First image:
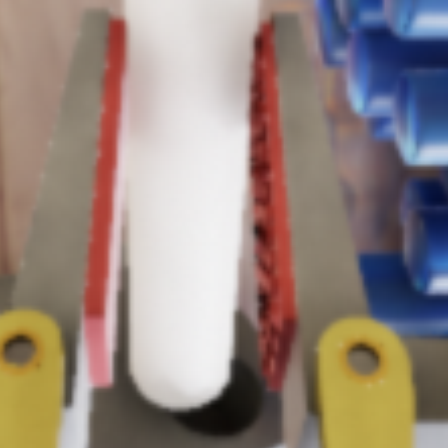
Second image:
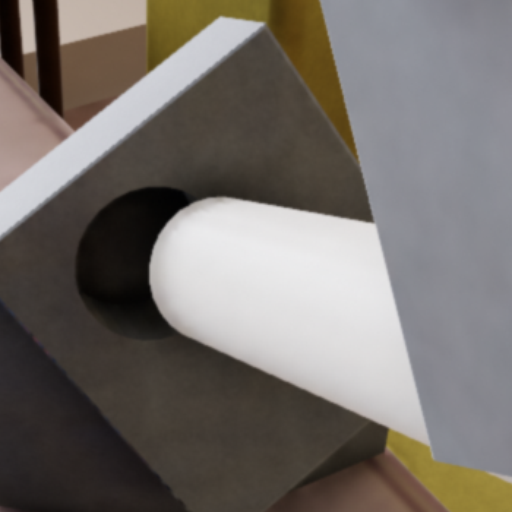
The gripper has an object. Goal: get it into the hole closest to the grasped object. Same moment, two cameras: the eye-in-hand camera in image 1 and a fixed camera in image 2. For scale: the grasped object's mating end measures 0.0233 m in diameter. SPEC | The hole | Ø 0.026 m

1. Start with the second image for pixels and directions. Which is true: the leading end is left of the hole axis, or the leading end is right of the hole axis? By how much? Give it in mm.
right, 8 mm
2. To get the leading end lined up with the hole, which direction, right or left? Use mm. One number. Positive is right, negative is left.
-8
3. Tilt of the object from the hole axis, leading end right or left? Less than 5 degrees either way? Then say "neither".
left
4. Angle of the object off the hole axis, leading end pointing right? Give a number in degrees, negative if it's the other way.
-9.9
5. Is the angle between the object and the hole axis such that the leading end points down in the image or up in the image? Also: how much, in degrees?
down, 5.8 degrees
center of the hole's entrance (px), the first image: (210, 388)
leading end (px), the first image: (180, 366)
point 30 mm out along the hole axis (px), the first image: (238, 298)
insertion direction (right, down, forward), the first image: [-0.20, 0.86, 0.47]
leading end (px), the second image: (213, 268)
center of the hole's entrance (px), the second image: (154, 264)
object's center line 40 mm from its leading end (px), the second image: (354, 312)
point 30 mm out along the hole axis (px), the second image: (207, 320)
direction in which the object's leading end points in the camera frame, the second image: [-0.47, -0.14, 0.87]
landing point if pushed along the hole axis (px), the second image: (203, 259)
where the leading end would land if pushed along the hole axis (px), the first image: (175, 382)
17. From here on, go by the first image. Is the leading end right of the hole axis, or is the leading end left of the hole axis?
left
